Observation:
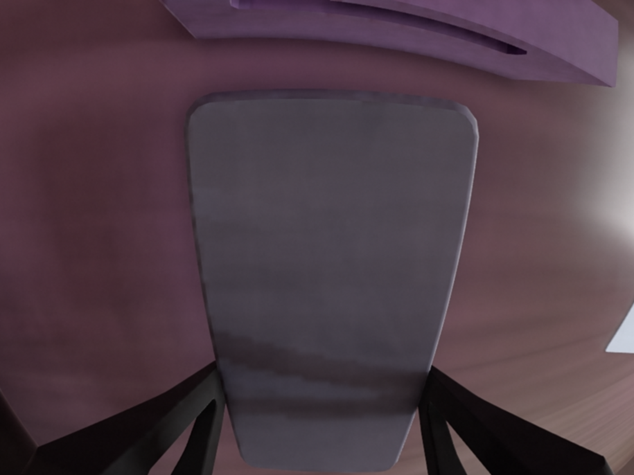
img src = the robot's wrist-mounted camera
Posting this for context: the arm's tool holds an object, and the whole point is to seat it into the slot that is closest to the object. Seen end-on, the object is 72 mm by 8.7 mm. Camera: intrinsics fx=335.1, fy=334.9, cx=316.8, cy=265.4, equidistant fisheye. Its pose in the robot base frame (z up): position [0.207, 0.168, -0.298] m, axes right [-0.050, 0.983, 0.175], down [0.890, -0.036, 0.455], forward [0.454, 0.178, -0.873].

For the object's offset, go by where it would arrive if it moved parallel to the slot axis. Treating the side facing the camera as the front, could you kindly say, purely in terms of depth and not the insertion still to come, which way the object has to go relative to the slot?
Toward the front

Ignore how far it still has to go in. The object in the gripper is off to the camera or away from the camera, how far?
Away from the camera, 1.4 mm.

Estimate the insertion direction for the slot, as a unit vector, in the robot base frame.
[-1.00, 0.00, 0.00]

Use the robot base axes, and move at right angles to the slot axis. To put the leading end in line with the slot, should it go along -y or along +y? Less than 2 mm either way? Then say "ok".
+y

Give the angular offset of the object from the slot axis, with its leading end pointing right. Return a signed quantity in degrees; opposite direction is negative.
-1.7

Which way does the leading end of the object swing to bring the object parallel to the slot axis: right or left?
right

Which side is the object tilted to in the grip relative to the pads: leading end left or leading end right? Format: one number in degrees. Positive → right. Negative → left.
+0.8

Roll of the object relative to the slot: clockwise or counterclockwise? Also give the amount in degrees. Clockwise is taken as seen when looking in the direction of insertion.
11.7° counterclockwise

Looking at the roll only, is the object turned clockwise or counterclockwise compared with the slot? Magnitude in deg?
11.7° counterclockwise

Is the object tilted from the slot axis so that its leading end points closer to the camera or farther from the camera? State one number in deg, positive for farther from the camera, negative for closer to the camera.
-0.2

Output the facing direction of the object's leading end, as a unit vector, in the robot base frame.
[-1.00, -0.03, 0.00]
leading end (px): (332, 89)
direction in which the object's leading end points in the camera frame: [0.02, -0.89, -0.45]
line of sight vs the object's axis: 86.8°
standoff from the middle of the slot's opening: 18.6 mm
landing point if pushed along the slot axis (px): (337, 14)
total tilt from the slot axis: 1.7°
